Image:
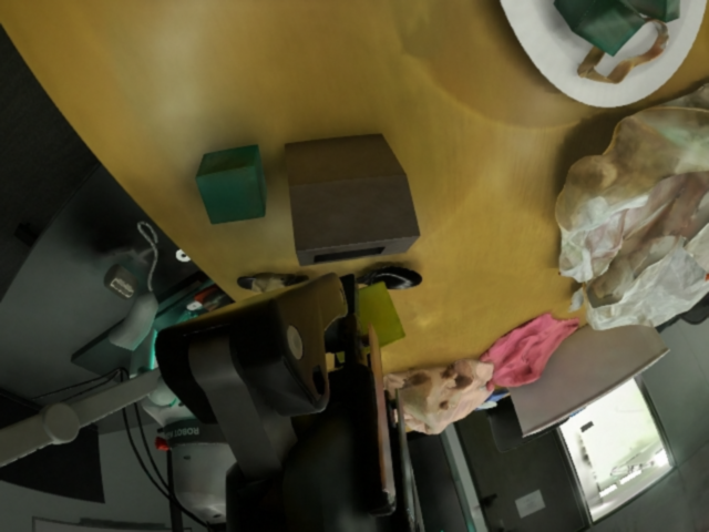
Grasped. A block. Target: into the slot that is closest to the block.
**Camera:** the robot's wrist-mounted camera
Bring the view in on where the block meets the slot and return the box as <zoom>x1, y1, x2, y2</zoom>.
<zoom>260, 230, 400, 370</zoom>
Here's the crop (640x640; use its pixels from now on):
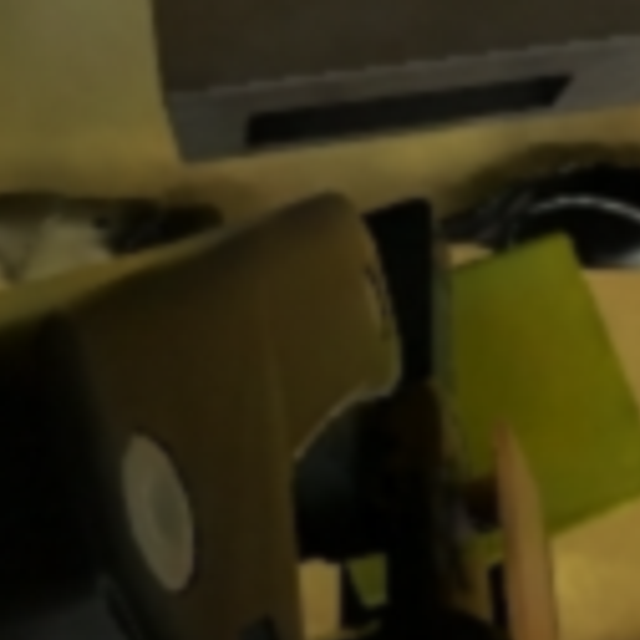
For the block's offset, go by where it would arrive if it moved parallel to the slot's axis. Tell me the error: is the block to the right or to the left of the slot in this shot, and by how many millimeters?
To the left, 2.0 millimeters
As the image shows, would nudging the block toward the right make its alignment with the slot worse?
No
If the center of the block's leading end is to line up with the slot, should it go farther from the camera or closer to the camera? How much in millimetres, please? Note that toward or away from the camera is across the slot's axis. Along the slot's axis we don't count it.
Hard to tell from this view: somewhere between 4.0 mm closer and 6.0 mm farther. I'd look again from closer, or from another side.
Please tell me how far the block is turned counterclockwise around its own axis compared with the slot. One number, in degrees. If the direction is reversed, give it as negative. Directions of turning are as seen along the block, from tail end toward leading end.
10
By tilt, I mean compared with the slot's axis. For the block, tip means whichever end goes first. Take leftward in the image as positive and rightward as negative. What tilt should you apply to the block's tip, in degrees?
-12°
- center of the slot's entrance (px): [406, 110]
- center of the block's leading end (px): [415, 285]
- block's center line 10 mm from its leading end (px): [450, 376]
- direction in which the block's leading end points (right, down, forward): [-0.35, -0.91, 0.19]
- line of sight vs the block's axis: 83°
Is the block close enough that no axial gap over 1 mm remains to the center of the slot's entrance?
no
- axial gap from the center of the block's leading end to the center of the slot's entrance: 19.1 mm
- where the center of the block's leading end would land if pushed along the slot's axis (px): [387, 106]
